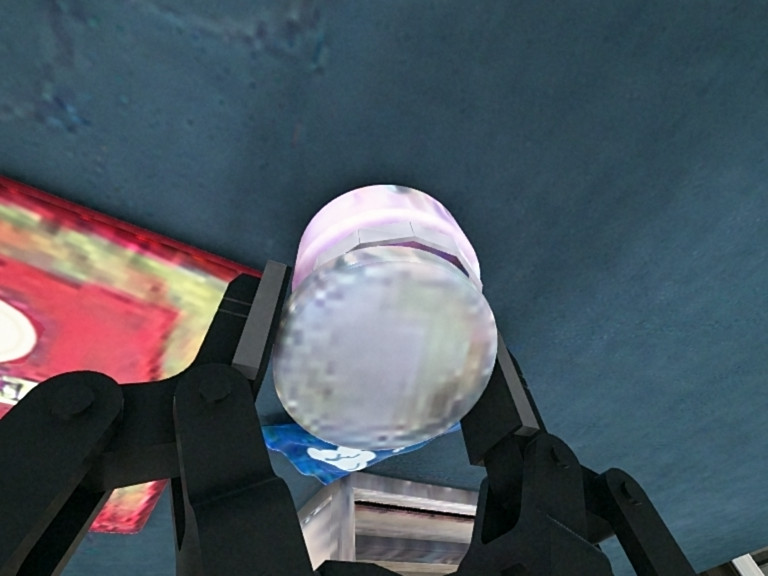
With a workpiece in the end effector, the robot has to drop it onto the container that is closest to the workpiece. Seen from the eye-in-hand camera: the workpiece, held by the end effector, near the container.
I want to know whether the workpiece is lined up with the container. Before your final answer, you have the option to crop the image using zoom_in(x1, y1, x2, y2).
zoom_in(190, 110, 590, 510)
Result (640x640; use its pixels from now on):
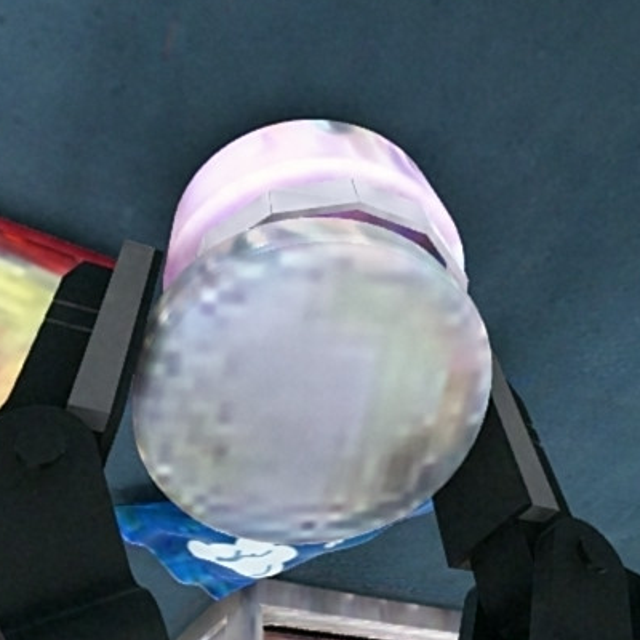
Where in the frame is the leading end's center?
[310, 379]
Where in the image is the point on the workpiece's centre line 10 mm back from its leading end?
[319, 413]
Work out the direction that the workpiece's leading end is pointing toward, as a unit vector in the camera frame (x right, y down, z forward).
[-0.15, -0.40, 0.90]
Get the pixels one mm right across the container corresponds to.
5.4
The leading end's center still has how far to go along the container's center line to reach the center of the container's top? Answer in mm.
9.4 mm
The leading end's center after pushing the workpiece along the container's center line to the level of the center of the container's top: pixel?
[304, 342]
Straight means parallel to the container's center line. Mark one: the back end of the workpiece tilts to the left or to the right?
right
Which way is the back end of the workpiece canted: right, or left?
It's canted right.
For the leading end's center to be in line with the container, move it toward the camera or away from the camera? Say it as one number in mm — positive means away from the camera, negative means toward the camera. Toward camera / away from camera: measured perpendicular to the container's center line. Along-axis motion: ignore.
-2.4
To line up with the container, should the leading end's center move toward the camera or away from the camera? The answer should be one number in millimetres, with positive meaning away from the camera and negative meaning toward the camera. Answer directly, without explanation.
-2.4
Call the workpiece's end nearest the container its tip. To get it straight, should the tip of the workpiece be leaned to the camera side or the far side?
Lean it 14° to the camera side.
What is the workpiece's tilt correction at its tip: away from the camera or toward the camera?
The tip needs 14° toward the camera.
